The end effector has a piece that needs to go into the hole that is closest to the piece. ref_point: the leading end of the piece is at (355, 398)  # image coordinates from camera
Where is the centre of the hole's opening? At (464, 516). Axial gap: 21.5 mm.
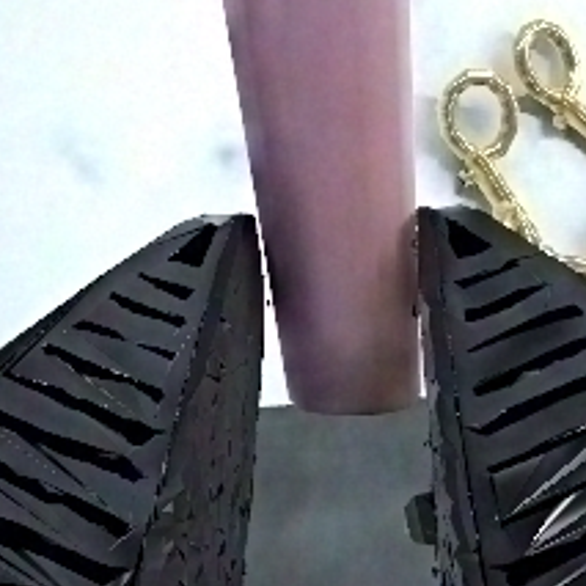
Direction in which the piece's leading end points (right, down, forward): [0.08, 0.69, 0.72]
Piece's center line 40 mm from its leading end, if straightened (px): (267, 65)
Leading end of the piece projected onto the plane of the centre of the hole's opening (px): (385, 512)
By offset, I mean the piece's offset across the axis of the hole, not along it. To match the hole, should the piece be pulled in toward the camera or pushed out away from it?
Pulled in
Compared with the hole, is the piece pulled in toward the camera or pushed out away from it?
Pushed out
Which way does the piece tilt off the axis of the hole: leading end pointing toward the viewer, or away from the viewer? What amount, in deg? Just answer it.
Toward, 1°
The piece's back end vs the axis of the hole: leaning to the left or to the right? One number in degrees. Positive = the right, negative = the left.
5
